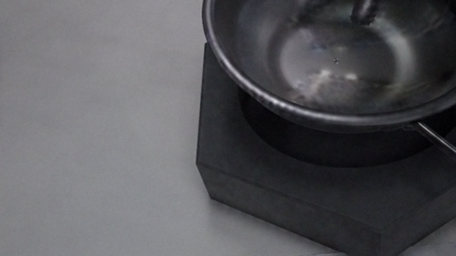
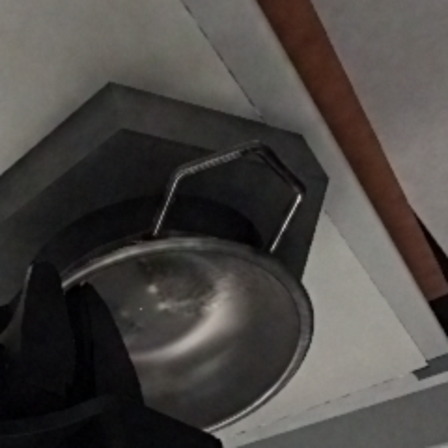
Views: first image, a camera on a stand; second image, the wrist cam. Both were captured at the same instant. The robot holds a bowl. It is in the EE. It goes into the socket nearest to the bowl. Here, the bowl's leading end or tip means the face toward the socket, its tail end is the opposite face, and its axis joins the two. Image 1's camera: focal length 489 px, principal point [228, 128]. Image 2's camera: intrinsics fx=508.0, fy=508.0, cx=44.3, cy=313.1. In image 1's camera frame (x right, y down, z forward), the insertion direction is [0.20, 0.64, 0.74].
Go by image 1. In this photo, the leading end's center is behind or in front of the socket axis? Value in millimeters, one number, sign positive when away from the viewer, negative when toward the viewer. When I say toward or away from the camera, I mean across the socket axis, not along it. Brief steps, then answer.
Image 1: leading end at [336, 62], socket at [348, 75]
Image 2: leading end at [141, 306], socket at [141, 287]
Let g be the gap along the axis, d the offset away from image 1's camera, and s the offset to the right in image 1
s ≈ -4.1 mm
In image 1 it looks 5.5 mm out along the axis: 0.72 g + 0.69 d + 0.01 s = 5.5
In image 2 it looks -1.6 mm across the axis (right is positive): -0.94 d - 0.35 s = -1.6
Solving: g = 4.6 mm, d = 3.2 mm
Answer: 3.2

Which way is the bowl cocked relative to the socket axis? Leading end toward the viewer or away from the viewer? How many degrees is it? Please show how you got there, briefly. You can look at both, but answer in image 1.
Leading end at [336, 62]
20 mm back along its center line: [343, 24]
If it were straight, that would be at [334, 20]
The difference has a component of 3.7 px toward the viewer
At about 1.76 px/mm, that's 3.7 / 1.76 = 2.1 mm
Its tail end leans asin(2.1 / 20) = 6° that way, so its leading end points away from the viewer
Answer: away, 6 deg

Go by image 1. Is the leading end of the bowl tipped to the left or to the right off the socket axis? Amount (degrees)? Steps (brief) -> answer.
Leading end at [336, 62]
20 mm back along its center line: [343, 24]
If it were straight, that would be at [334, 20]
The difference has a component of 8.8 px to the right
At about 2.9 px/mm, that's 8.8 / 2.9 = 3.0 mm
Its tail end leans asin(3.0 / 20) = 9° that way, so its leading end points to the left
Answer: left, 9 deg
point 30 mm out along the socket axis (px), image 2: [157, 356]
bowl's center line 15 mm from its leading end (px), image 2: [149, 334]
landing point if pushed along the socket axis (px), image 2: [139, 296]
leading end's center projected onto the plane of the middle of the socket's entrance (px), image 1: [337, 70]

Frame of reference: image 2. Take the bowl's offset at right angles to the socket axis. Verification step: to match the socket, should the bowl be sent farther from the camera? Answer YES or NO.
NO

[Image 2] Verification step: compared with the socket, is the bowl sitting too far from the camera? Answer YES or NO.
YES
